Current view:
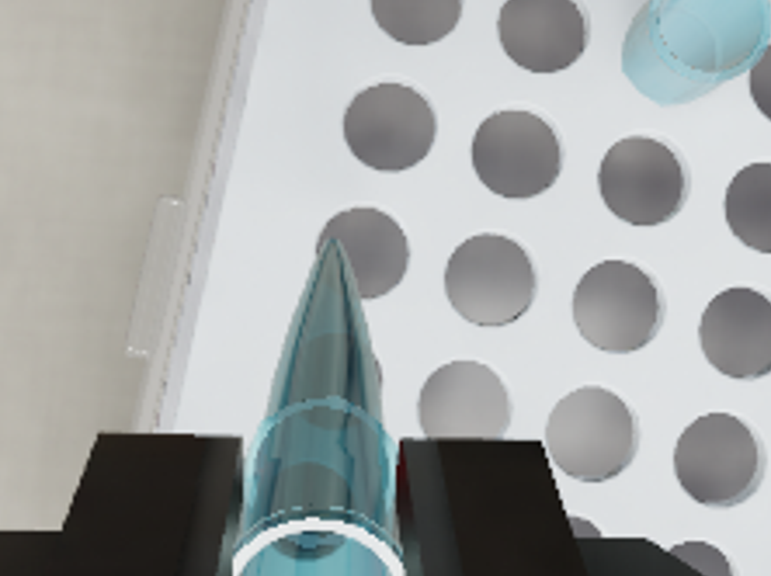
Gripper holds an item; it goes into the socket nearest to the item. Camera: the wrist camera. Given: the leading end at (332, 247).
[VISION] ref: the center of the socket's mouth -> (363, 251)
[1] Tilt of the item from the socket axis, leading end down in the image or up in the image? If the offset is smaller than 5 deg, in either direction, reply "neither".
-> up
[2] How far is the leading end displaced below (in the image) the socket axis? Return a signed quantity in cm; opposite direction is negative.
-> -0.01
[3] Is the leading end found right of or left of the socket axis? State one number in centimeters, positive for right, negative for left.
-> -0.25
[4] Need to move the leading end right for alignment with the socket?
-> yes
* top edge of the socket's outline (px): (363, 204)
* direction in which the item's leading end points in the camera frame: [-0.08, -0.19, 0.98]
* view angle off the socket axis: 2 deg
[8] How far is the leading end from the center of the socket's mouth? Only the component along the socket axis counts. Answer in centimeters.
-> Hard to tell when looking along the axis: about 0.00 to 1.10 cm. A look from the side would help.
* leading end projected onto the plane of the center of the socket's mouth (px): (332, 250)
